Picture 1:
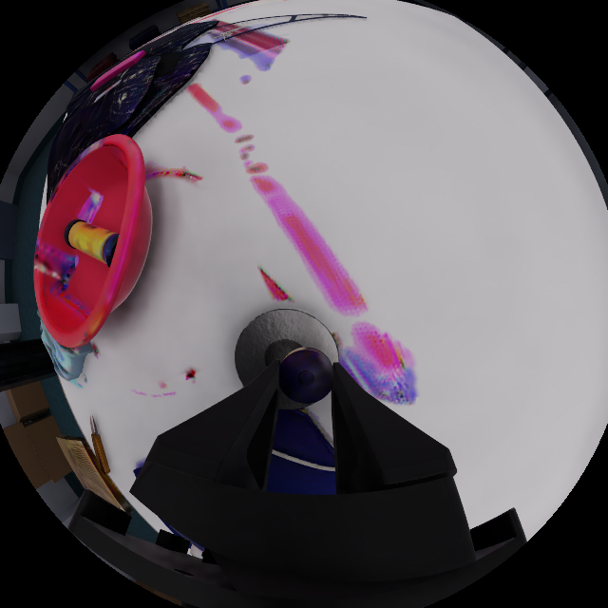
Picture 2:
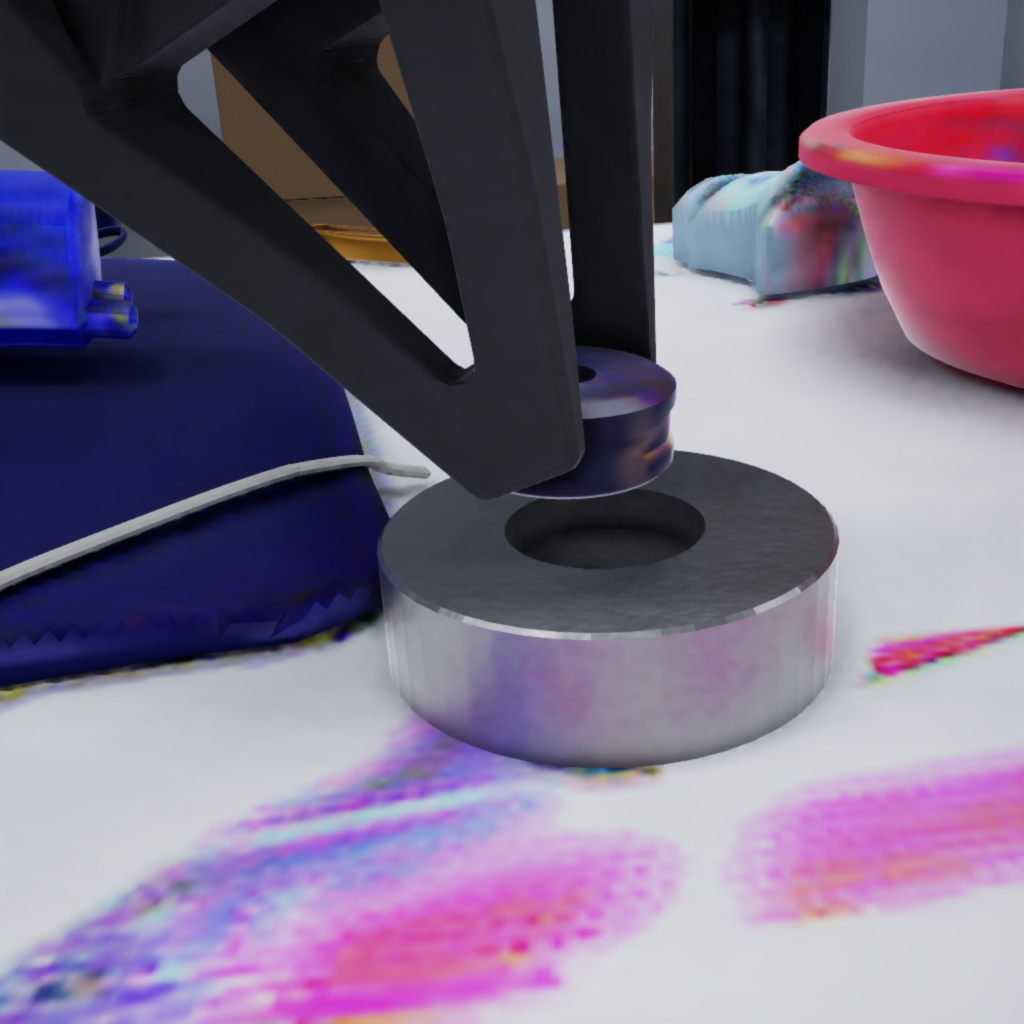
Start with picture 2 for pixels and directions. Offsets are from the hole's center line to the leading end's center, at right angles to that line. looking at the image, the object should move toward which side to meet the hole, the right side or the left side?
the right side
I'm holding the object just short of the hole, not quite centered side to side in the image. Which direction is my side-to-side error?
Leftward.
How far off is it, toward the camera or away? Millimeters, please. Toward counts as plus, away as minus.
+11.9 mm
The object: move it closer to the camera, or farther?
Farther
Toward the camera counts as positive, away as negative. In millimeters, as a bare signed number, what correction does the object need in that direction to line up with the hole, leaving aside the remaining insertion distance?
-11.9
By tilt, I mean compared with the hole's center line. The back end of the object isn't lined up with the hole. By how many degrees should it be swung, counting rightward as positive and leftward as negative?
-2°
